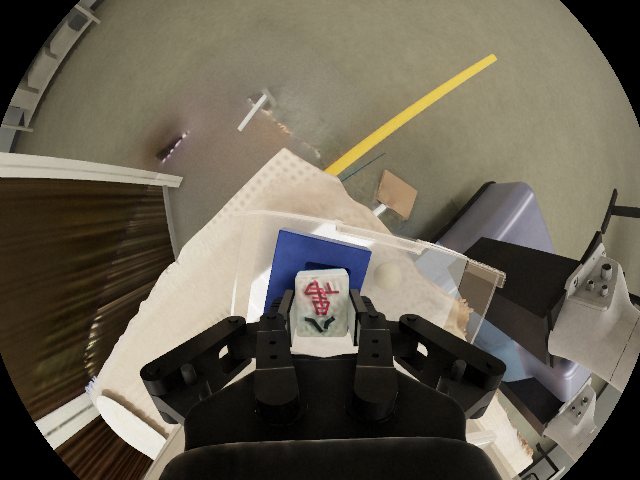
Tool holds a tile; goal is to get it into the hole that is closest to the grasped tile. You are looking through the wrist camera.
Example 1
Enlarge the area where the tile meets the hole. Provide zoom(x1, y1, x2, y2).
zoom(240, 220, 370, 350)
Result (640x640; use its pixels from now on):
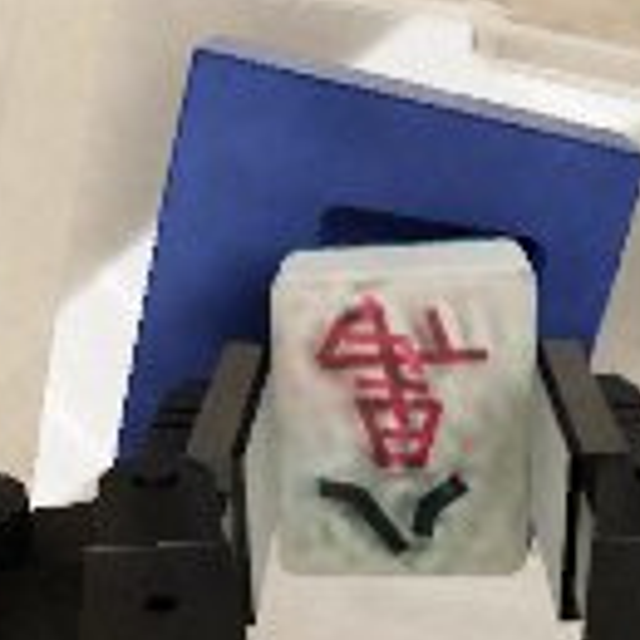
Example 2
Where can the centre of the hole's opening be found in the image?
(403, 354)
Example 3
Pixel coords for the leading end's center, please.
(401, 384)
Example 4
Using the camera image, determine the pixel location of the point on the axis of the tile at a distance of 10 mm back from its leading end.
(402, 408)
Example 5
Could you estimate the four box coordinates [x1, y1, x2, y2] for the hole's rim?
[264, 191, 550, 502]
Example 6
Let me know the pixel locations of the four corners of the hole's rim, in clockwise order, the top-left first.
(326, 191), (550, 243), (474, 502), (264, 457)
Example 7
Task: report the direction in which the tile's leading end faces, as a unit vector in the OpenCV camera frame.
[0.00, -0.09, 1.00]
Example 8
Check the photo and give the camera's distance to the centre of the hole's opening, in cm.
17.9 cm
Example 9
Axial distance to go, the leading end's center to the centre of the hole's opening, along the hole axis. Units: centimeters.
1.22 cm
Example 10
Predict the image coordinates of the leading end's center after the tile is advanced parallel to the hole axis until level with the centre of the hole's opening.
(401, 354)
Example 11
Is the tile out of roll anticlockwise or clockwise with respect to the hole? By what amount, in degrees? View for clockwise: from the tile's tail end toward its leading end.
14° anticlockwise
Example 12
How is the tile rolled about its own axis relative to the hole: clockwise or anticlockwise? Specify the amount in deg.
14° anticlockwise
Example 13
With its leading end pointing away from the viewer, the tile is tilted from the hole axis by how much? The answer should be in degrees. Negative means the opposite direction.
3
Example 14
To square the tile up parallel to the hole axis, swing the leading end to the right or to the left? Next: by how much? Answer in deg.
0°
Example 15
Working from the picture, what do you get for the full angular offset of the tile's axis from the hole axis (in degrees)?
3
